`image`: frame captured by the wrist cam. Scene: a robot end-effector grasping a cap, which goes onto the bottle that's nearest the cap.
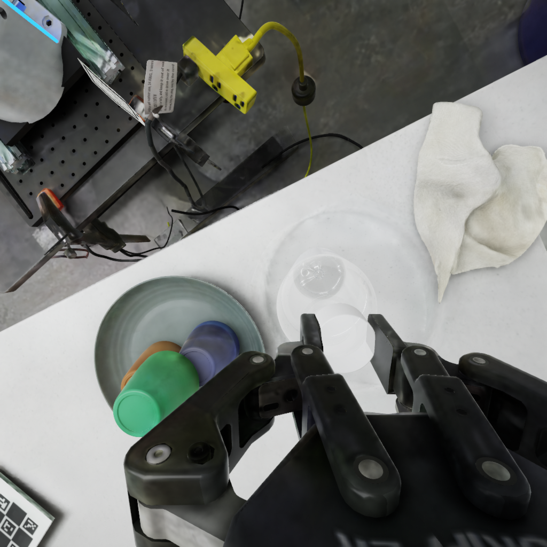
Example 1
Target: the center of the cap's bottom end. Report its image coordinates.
(338, 330)
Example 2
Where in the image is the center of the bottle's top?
(329, 324)
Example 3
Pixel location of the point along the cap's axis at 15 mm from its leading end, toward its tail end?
(344, 342)
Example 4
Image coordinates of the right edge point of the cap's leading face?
(367, 330)
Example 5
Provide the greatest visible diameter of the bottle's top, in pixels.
58 px
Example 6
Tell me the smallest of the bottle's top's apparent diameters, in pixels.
56 px
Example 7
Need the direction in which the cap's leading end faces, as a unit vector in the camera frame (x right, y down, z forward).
[0.01, -0.21, 0.98]
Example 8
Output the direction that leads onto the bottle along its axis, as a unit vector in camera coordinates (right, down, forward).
[0.11, -0.11, 0.99]
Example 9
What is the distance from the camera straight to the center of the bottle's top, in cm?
19.7 cm
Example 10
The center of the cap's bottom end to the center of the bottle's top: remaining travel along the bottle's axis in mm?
Can't tell exactly when looking along the axis: roughly 7 to 28 mm. A side view would settle it.
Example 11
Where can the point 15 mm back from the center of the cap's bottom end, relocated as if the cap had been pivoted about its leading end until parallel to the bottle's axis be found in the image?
(340, 339)
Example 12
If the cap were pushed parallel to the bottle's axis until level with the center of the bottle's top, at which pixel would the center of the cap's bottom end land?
(335, 321)
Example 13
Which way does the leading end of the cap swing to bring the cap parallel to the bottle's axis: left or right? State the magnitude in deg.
right, 6°
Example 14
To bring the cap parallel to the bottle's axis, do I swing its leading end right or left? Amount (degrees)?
right, 6°
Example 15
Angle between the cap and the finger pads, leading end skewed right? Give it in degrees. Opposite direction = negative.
0
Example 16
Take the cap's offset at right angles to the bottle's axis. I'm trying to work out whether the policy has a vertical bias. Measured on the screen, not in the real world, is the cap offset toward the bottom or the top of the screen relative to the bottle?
Top
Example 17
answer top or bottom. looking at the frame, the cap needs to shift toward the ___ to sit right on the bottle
bottom
